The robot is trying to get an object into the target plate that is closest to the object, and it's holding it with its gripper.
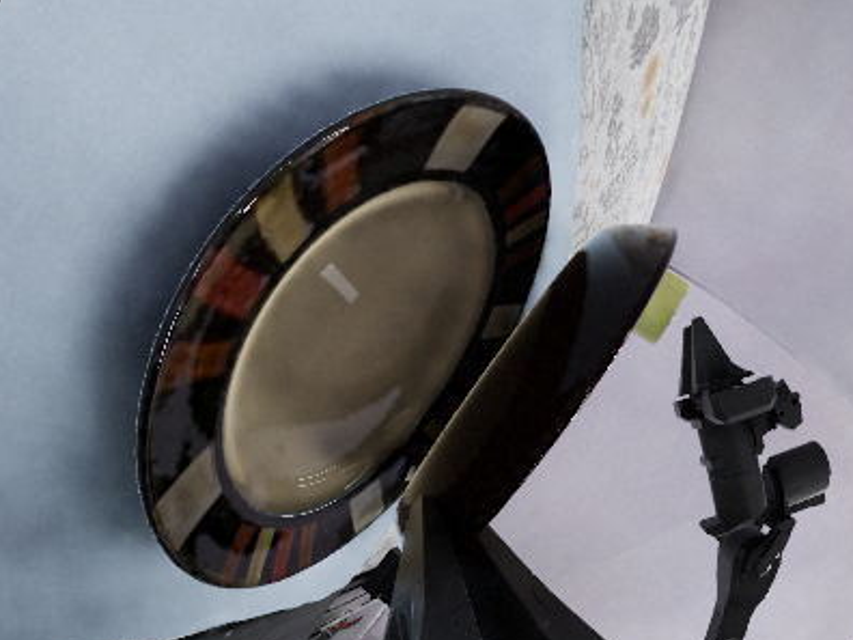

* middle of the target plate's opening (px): (406, 374)
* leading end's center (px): (496, 366)
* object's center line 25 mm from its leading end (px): (540, 398)
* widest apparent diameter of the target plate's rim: 540 px
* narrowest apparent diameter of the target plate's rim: 282 px
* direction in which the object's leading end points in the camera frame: [-0.80, -0.59, 0.05]
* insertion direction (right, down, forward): [-0.79, -0.55, 0.25]
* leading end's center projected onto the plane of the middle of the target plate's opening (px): (459, 342)
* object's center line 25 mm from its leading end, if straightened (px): (541, 396)
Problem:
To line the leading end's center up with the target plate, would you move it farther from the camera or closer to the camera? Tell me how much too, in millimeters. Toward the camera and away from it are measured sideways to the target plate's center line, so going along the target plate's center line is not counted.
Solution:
closer, 30.4 mm
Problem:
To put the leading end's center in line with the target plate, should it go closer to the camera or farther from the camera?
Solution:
closer
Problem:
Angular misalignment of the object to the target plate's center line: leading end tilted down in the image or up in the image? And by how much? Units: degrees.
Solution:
up, 2.2 deg
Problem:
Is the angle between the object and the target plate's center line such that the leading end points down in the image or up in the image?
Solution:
up
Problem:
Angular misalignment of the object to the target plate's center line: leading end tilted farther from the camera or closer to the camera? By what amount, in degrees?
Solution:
closer, 11.8 deg
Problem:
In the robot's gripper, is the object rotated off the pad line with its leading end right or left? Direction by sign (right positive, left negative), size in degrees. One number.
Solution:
-50.3
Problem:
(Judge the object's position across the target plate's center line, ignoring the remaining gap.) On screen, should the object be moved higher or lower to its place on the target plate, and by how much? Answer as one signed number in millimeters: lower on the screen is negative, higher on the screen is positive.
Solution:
-24.6 mm
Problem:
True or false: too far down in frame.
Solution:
False
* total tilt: 12.0 deg
